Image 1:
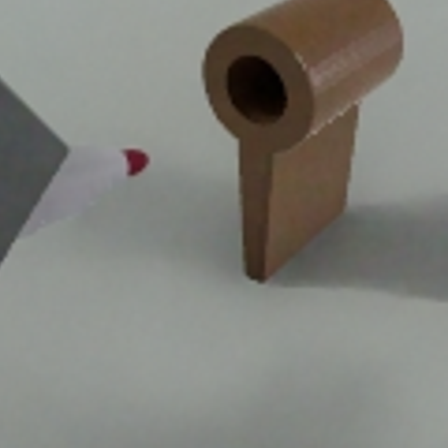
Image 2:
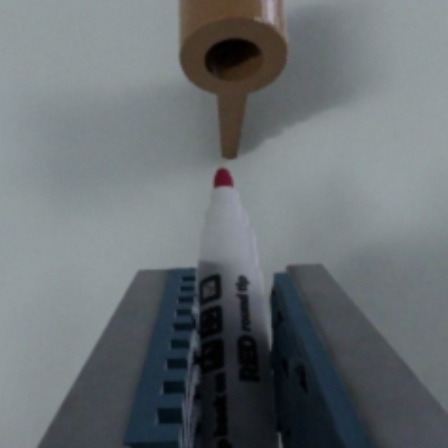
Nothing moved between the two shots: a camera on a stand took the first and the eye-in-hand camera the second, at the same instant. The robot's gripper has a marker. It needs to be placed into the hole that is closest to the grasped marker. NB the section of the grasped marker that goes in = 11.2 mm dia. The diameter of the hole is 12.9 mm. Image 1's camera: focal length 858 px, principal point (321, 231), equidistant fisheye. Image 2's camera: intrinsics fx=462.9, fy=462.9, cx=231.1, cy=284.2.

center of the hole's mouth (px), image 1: (255, 90)
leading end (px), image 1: (146, 158)
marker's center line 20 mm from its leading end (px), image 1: (53, 182)
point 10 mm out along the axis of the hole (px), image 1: (219, 112)
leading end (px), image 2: (222, 169)
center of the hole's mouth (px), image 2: (233, 61)
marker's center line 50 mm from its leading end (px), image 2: (235, 403)
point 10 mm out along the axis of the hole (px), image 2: (236, 100)
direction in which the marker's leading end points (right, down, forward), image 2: [-0.05, -0.86, 0.51]
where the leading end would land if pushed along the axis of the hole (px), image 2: (218, 71)
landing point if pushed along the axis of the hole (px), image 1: (239, 100)
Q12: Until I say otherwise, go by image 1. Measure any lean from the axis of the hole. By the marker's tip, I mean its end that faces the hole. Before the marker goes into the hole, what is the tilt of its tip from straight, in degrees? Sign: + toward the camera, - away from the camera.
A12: -11°
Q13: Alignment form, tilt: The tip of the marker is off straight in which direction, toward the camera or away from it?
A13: The tip is off straight by 11° away from the camera.
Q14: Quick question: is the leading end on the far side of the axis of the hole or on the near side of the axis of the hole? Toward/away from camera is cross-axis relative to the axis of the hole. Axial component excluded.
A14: far side
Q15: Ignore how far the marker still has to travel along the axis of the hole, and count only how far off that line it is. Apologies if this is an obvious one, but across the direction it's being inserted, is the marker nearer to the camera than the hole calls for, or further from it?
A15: further
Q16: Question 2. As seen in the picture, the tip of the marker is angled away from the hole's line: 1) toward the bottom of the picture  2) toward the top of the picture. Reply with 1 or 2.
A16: 1
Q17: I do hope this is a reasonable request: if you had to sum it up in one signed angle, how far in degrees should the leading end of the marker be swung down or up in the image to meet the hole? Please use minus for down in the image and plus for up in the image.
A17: +12°
